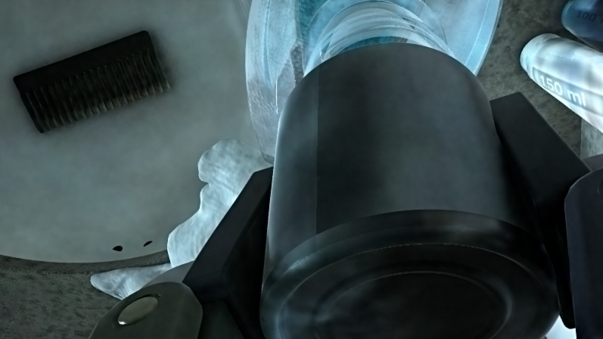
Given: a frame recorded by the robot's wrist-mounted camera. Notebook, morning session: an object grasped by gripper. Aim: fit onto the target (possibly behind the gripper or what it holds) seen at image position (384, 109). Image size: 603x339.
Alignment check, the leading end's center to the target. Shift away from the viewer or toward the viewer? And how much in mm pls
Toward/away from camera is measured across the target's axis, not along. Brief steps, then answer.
Leading end at (385, 137), target at (384, 109)
Gap along the axis ≈ 7.3 mm
Pushed straight on, it lands at (383, 124)
Its miss has a component of 14.3 px away from the viewer
Scale that way ≈ 4.33 px/mm
Offset = 14.3 / 4.33 = 3.3 mm
So: toward, 3.3 mm

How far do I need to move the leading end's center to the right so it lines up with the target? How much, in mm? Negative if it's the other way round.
0.7

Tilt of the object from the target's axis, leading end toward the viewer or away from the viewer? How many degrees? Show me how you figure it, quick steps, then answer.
If it were straight, the object would be seen about 24° from end-on
It's seen about 38° from end-on
Its tail end leans 38 - 24 = 14° away from the viewer, so its leading end points toward the viewer
So: toward, 14°
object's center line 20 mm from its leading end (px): (395, 209)
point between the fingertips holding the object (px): (398, 177)
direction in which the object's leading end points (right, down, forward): [-0.05, -0.65, 0.76]
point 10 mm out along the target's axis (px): (387, 127)
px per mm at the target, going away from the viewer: 4.4
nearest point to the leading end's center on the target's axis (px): (386, 122)
